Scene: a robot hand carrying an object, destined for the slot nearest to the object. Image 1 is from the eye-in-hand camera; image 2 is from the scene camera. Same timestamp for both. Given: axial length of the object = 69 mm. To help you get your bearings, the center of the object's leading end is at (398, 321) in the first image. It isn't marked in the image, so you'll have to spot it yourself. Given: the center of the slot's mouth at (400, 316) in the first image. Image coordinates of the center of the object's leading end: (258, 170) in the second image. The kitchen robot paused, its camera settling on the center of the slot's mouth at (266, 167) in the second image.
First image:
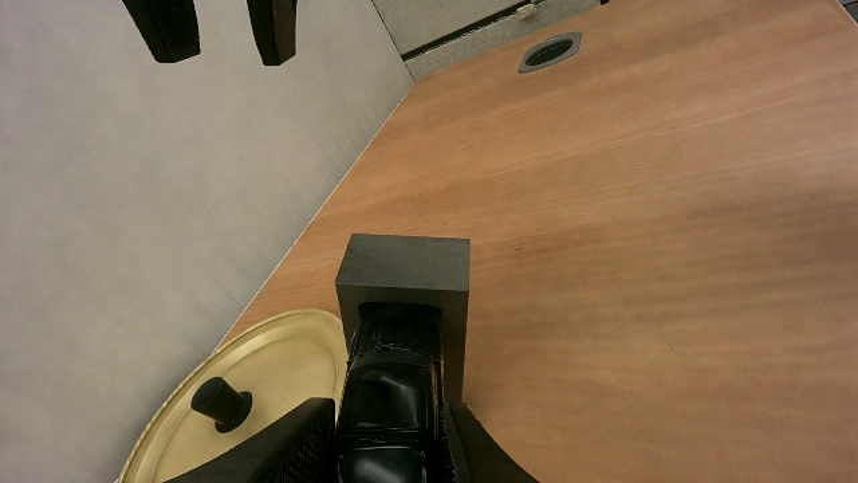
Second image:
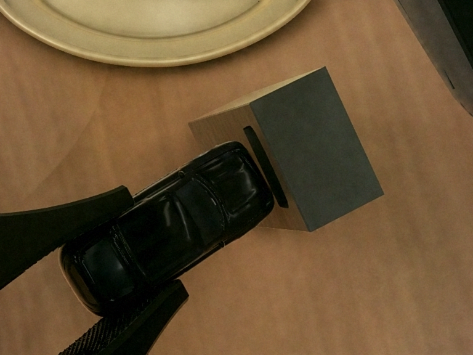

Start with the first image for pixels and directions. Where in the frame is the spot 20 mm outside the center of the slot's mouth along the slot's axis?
(391, 365)
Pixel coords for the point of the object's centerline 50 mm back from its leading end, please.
(388, 465)
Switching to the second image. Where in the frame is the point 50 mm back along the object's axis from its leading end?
(124, 255)
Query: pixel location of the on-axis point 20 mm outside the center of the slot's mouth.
(210, 195)
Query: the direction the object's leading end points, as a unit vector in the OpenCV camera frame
[0.81, -0.51, 0.28]
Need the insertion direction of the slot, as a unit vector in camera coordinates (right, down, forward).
[0.87, -0.43, 0.21]
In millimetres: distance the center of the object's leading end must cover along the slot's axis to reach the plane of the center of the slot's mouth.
2.8 mm
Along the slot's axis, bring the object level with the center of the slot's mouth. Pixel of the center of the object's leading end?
(266, 166)
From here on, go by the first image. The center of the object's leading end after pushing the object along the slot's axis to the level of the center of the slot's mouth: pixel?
(400, 315)
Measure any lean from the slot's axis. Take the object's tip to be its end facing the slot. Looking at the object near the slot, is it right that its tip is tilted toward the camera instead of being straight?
No
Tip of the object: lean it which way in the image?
Right
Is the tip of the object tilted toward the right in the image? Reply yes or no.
no
